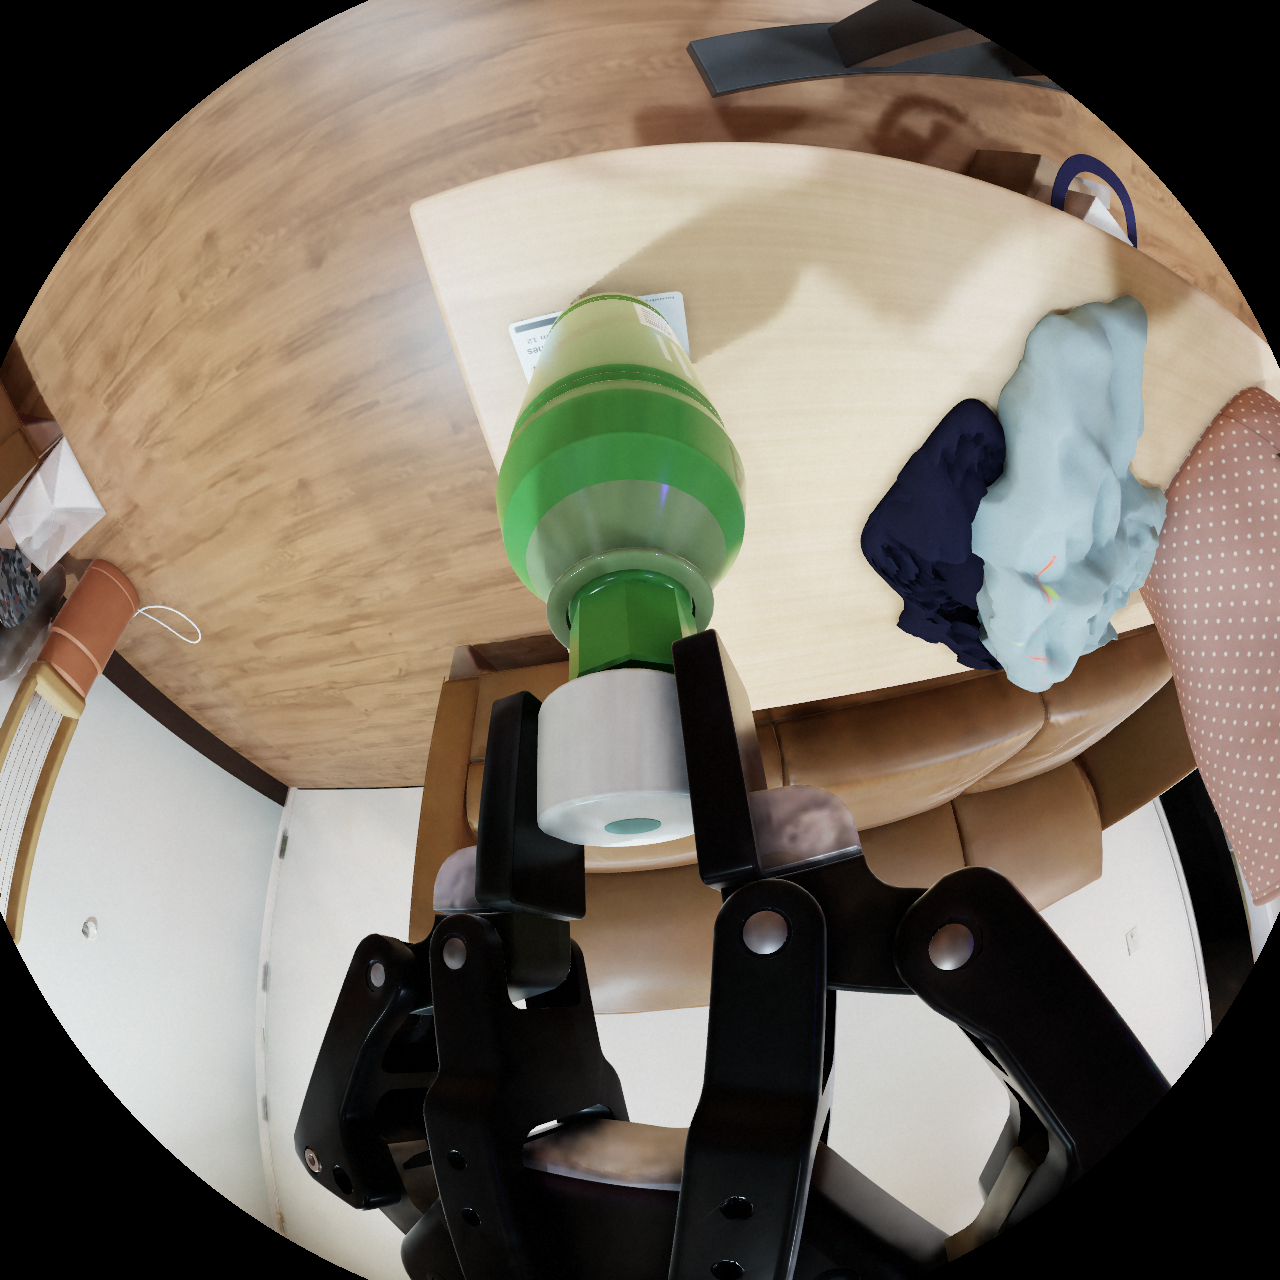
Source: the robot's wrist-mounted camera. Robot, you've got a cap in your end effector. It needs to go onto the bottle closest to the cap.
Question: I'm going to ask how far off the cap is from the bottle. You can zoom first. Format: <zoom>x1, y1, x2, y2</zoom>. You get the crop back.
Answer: <zoom>460, 590, 770, 900</zoom>
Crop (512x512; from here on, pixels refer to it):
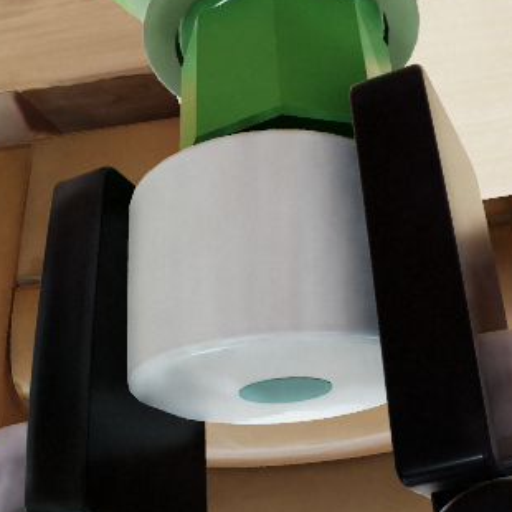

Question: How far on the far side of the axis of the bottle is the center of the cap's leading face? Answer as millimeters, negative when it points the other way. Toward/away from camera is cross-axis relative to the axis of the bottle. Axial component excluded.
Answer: 2.1

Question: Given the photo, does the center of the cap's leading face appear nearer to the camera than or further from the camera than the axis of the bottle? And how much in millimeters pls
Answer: 2.1 mm further

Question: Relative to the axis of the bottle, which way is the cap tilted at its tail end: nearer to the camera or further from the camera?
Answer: further

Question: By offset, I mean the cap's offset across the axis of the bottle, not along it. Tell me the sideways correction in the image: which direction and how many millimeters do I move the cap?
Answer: Right, 2.7 mm

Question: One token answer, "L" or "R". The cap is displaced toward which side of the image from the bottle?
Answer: L
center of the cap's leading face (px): (270, 204)
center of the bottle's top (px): (293, 175)
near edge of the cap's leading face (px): (262, 125)
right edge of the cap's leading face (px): (408, 192)
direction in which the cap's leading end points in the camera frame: [-0.09, -0.79, 0.61]
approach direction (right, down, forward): [-0.07, -0.77, 0.63]
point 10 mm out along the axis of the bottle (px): (299, 258)
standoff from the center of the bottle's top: 2.2 mm
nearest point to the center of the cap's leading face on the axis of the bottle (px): (294, 192)
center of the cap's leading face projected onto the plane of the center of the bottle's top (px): (269, 187)
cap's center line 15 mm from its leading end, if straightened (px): (278, 335)
